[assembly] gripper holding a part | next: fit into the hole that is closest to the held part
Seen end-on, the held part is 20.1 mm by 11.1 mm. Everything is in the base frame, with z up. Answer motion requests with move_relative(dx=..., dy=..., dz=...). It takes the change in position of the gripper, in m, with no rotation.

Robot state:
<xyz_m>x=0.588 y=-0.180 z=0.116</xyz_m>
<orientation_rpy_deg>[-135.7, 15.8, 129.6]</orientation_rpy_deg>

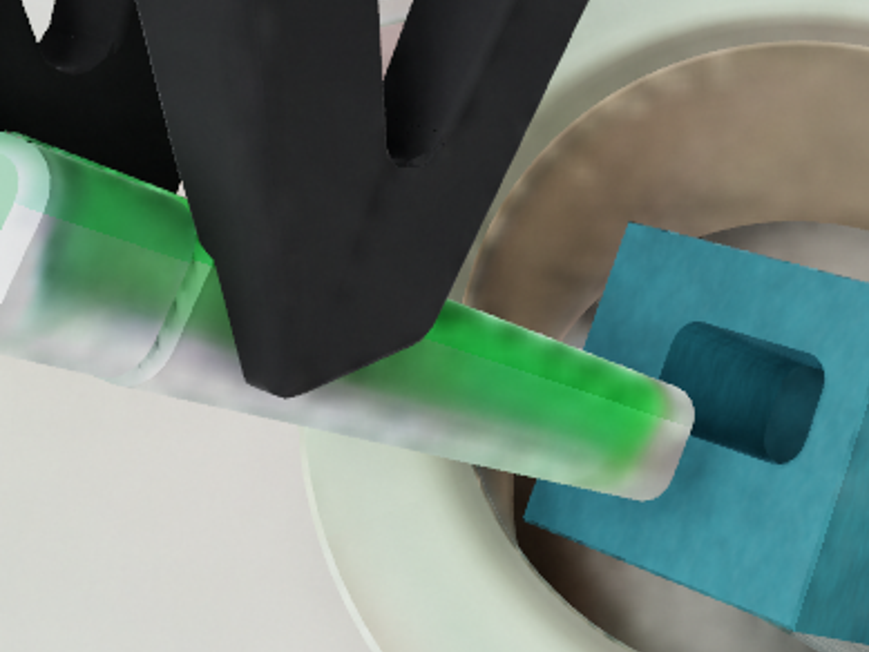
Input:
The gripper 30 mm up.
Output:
move_relative(dx=0.000, dy=0.000, dz=0.030)
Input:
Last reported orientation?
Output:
[-135.7, 15.8, 129.6]
